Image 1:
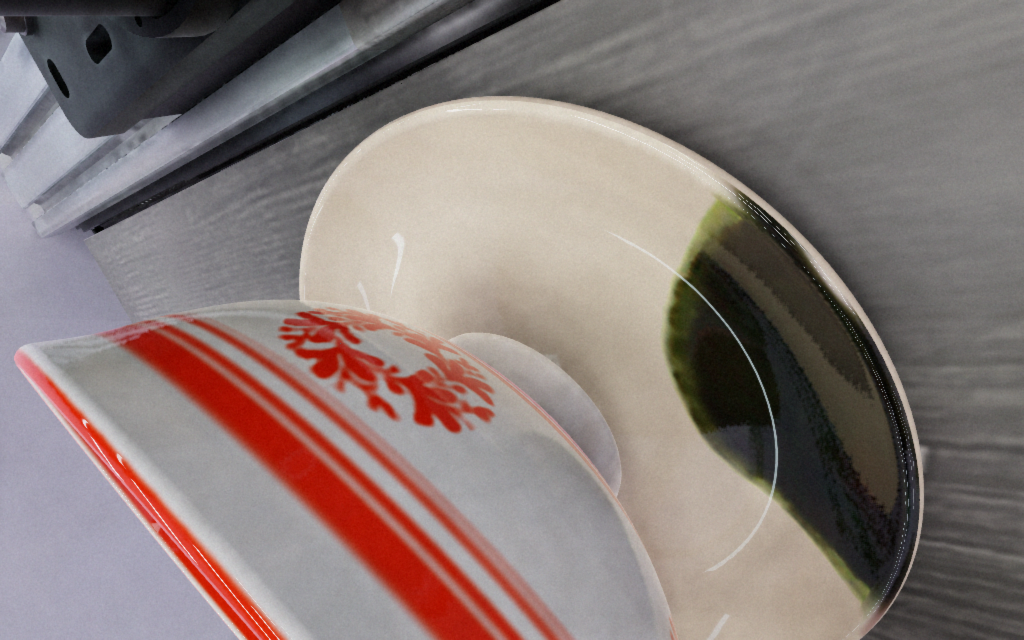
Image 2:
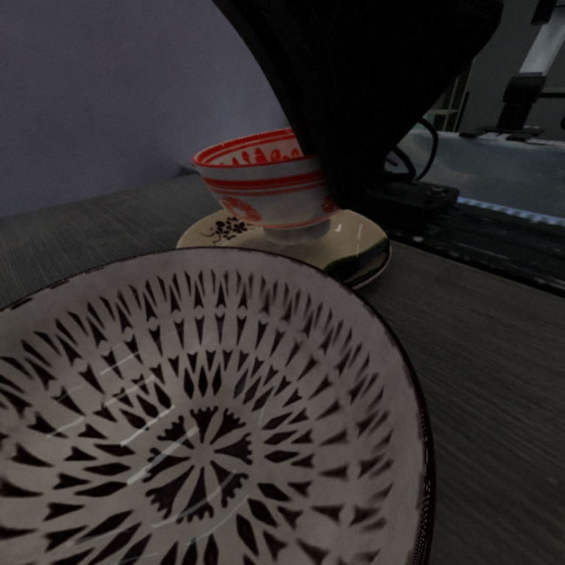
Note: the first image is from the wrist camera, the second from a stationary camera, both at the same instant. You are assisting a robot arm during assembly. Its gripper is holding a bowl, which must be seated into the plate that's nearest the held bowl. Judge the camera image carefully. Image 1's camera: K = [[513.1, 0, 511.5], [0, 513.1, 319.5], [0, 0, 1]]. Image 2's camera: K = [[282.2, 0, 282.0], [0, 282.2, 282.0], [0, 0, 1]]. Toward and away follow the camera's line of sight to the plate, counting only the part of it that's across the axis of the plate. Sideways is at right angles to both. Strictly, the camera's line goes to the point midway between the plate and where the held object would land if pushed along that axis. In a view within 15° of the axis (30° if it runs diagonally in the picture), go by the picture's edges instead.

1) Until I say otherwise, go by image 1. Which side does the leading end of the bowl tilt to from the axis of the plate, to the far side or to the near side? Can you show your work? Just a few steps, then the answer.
If it were straight, the bowl would be seen about 50° from end-on
It's seen about 58° from end-on
Its tail end leans 58 - 50 = 8° to the far side, so its leading end points to the near side
Answer: near side
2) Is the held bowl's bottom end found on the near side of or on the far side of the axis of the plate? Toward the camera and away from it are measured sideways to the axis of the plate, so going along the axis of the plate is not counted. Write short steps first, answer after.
Image 1: leading end at [523, 423], plate at [518, 440]
Image 2: leading end at [297, 229], plate at [282, 236]
Let g be the gap along the axis, d the offset away from image 1's camera, and s the offset to the right in image 1
s ≈ -1.8 mm
In image 1 it looks -3.5 mm out along the axis: 0.79 g + 0.62 d + 0.01 s = -3.5
In image 2 it looks 11.2 mm across the axis (right is positive): -1.0 d - 0.09 s = 11.2
Solving: g = 4.3 mm, d = -11.0 mm
Answer: near side
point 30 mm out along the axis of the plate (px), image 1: [438, 532]
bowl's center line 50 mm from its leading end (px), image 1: [342, 623]
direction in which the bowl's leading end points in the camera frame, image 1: [0.58, -0.51, 0.64]
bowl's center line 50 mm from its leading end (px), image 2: [288, 156]
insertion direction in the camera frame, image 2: [0.02, 0.81, 0.58]
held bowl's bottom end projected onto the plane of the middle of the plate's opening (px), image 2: [297, 235]
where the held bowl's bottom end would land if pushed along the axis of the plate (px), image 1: [532, 412]
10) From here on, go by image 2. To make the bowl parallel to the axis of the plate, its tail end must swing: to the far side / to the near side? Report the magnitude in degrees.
near side, 1°
